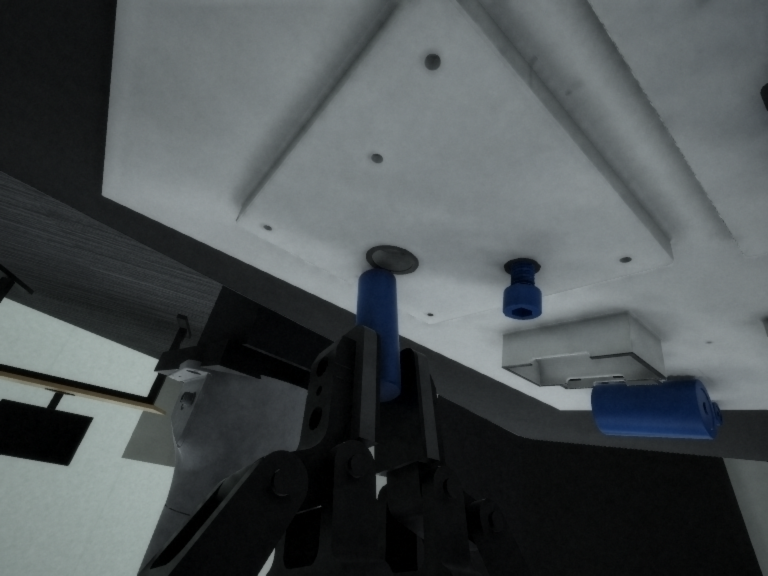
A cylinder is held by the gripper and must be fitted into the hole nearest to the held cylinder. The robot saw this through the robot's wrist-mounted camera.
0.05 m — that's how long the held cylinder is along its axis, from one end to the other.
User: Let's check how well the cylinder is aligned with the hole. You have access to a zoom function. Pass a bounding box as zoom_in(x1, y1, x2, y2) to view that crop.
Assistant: zoom_in(280, 220, 420, 360)
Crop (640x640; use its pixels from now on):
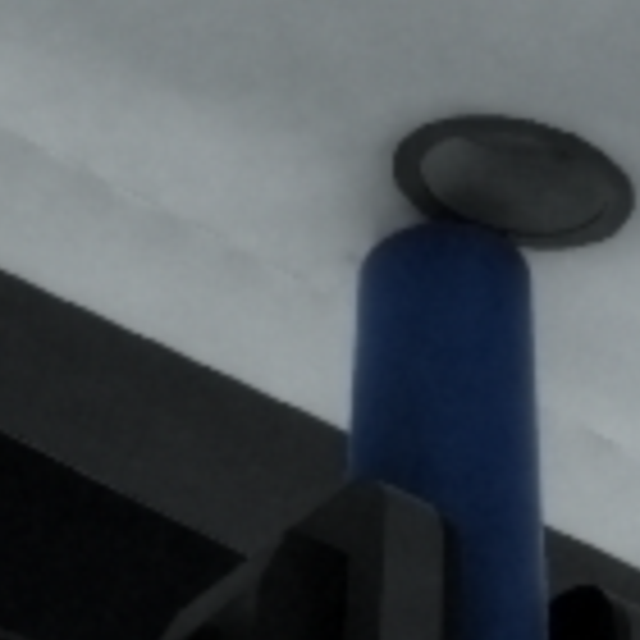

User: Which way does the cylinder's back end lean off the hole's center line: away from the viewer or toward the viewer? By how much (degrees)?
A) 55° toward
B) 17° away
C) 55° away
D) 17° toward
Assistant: D

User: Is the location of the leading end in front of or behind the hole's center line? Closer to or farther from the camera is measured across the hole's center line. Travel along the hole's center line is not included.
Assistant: behind

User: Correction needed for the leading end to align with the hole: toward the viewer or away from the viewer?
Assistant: toward

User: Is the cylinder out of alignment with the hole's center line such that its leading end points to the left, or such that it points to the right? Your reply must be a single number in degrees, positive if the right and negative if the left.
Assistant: -10

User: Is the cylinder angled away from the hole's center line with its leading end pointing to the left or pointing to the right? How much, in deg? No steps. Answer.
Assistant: 10° left

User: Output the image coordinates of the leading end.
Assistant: (444,279)

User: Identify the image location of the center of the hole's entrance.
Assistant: (512,187)

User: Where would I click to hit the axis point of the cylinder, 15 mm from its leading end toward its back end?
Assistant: (445,405)

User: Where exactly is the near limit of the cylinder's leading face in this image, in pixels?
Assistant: (452,216)

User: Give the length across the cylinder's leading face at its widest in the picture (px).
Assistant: 173

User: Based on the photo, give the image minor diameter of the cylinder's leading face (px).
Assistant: 120

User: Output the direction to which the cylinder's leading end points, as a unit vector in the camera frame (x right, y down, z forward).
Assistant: [-0.02, -0.73, 0.68]

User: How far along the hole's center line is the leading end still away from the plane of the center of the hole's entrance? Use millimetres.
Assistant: 5.2 mm

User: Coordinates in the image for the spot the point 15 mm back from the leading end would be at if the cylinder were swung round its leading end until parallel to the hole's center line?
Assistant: (412,427)

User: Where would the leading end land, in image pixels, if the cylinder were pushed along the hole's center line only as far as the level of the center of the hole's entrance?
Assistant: (455,230)
